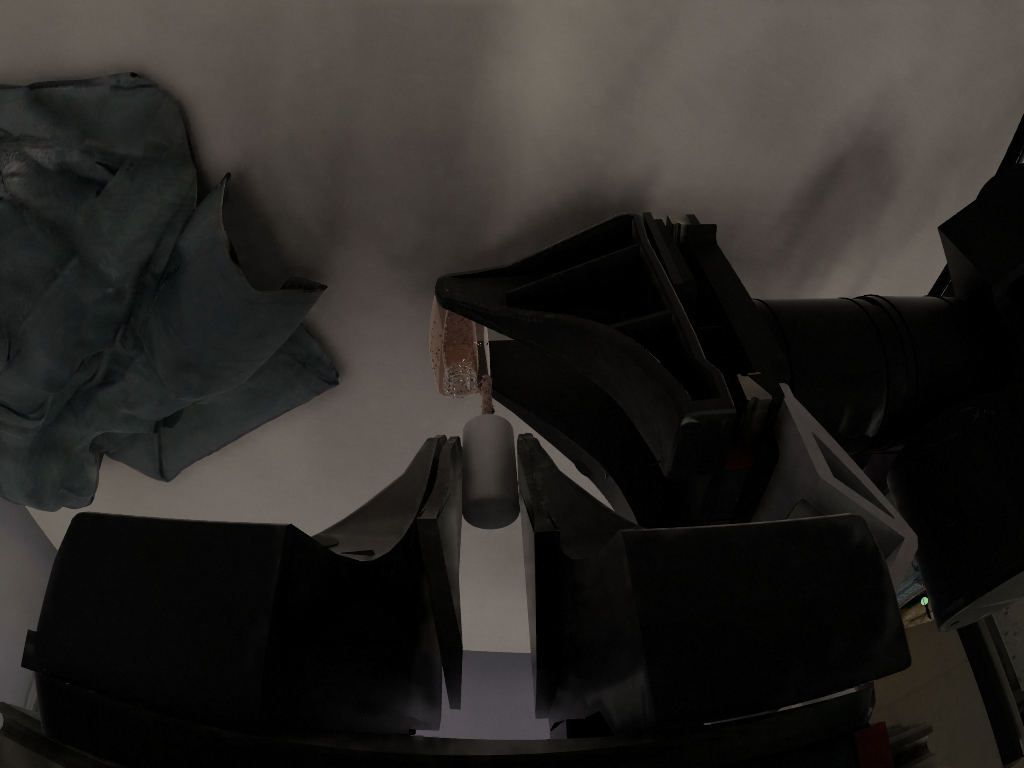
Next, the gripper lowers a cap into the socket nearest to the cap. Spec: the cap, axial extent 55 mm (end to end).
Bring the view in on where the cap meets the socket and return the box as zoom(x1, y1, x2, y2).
zoom(440, 310, 570, 440)
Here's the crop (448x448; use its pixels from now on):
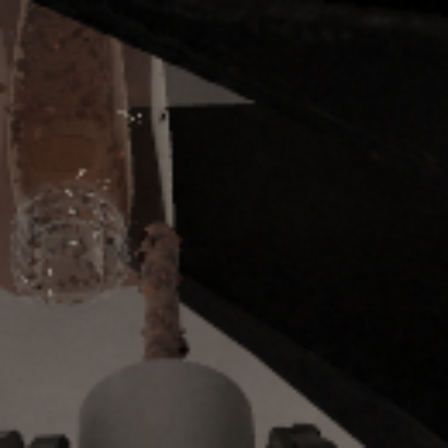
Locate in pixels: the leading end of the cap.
x=158, y=234
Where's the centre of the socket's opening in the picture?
x=68, y=280
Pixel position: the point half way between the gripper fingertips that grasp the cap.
x=158, y=336
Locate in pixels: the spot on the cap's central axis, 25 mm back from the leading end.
x=164, y=424
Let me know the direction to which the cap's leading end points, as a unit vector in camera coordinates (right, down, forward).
[-0.06, -0.64, 0.76]
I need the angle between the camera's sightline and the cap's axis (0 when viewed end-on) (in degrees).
40°
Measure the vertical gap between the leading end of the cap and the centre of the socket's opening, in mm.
2.4 mm
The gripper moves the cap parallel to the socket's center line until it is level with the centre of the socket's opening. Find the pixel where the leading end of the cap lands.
x=158, y=218
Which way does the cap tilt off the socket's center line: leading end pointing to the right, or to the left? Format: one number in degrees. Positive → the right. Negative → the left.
-1
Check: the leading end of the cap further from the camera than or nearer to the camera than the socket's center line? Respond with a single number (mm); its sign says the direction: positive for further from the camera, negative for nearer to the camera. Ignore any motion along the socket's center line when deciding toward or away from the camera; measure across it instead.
-8.2
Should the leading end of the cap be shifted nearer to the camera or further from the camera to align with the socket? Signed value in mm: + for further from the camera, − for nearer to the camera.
+8.2
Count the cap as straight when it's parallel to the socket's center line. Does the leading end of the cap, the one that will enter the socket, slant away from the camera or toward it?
away
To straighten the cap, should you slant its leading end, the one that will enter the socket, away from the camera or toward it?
toward
